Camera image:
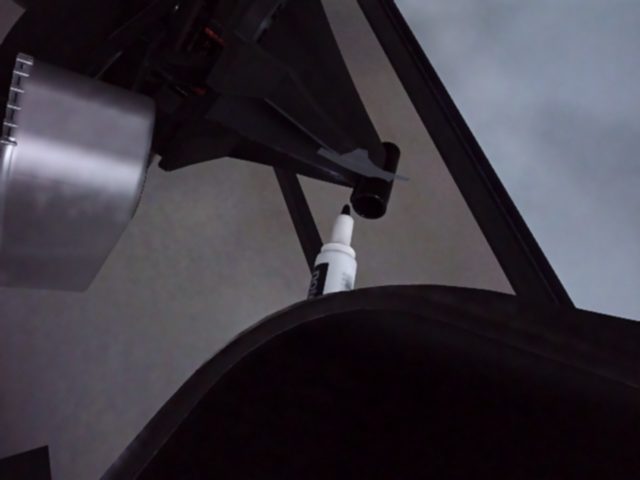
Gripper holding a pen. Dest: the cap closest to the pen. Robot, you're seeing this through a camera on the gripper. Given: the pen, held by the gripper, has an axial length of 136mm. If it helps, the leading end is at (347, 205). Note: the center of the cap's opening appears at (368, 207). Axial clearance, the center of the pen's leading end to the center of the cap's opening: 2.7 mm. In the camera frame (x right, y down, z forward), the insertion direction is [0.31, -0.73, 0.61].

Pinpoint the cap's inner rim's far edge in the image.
(364, 216)
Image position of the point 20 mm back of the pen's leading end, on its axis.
(339, 246)
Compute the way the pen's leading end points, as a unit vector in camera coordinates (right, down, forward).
[0.18, -0.81, 0.56]
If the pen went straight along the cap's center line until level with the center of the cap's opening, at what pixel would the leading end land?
(349, 200)
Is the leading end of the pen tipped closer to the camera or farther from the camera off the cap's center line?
closer
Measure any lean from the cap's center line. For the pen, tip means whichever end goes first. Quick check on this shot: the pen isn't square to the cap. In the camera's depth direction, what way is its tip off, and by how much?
Toward the camera, 4°
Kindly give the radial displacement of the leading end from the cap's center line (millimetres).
8.3
